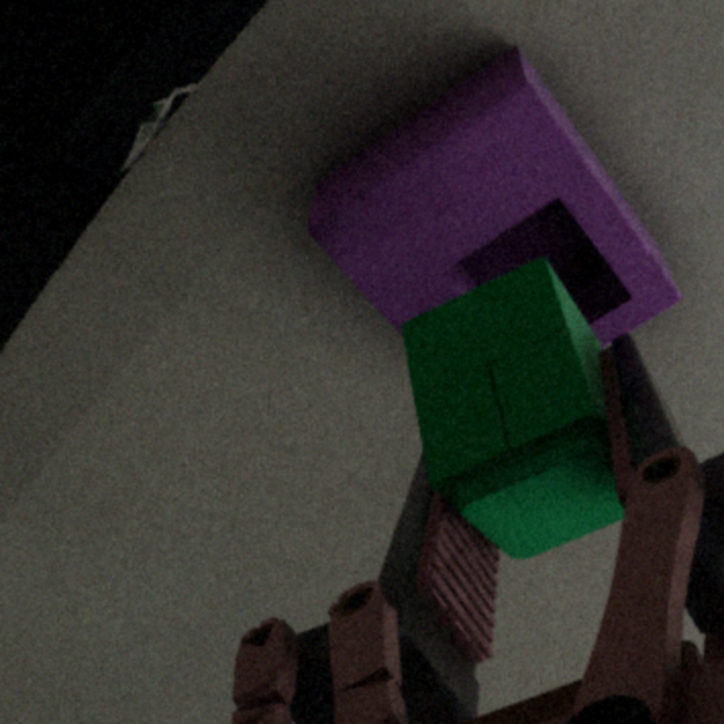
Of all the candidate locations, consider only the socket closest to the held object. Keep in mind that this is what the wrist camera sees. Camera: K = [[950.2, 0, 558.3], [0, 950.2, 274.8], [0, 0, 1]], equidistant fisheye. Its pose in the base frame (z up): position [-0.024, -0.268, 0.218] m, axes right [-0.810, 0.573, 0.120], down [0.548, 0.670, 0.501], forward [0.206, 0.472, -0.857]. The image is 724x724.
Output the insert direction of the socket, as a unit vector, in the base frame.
[0.00, 0.00, -1.00]
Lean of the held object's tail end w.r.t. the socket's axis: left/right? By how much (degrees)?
right, 5°
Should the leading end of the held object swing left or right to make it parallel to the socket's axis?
right
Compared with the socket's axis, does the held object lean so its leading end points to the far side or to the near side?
near side
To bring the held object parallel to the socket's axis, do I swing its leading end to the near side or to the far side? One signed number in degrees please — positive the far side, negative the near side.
15
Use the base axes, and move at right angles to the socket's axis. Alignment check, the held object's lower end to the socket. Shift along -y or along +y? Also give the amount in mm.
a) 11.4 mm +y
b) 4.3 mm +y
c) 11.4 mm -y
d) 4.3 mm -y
a
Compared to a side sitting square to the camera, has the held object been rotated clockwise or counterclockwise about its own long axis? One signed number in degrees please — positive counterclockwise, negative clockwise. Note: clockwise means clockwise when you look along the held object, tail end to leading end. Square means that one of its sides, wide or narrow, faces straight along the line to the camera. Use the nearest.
15
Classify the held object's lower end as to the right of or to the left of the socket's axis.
left
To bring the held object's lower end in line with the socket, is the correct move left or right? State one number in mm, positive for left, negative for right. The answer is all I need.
-9.0
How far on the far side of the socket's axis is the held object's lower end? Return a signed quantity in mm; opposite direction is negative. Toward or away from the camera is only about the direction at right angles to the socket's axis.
-8.1
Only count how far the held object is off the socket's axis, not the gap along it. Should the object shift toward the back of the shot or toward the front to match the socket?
Toward the back
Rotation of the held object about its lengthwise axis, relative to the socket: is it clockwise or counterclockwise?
clockwise
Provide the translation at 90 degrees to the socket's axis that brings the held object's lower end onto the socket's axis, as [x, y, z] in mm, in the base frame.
[-4.0, 11.4, 0.0]
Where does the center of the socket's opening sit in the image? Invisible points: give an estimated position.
(537, 286)
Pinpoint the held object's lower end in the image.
(504, 334)
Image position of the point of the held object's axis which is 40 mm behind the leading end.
(548, 496)
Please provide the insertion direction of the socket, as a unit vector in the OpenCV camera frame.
[-0.12, -0.50, 0.86]
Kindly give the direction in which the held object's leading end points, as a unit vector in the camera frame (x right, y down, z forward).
[-0.24, -0.69, 0.69]
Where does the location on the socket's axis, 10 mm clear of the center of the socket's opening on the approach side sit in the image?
(542, 308)
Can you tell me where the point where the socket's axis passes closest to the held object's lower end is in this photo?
(552, 358)
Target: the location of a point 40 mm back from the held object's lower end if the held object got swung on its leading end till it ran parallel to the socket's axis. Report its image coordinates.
(521, 462)
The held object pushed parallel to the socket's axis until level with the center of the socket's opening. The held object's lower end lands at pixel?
(495, 263)
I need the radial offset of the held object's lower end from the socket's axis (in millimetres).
12.1 mm
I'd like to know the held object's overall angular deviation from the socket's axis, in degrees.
16°
